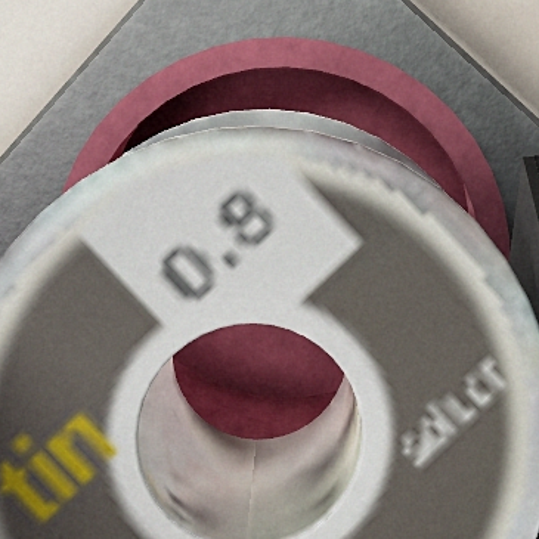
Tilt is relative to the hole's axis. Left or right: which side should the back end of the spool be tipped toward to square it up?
Left
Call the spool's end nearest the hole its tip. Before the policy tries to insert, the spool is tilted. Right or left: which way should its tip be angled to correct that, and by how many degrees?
Right, 2 degrees
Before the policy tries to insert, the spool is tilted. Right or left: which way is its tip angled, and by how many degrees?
Left, 2 degrees
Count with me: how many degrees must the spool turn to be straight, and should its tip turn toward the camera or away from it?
9 degrees, toward the camera.
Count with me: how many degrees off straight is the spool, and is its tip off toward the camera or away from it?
9 degrees, away from the camera.
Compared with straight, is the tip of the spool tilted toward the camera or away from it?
The tip is tilted 9° away from the camera.
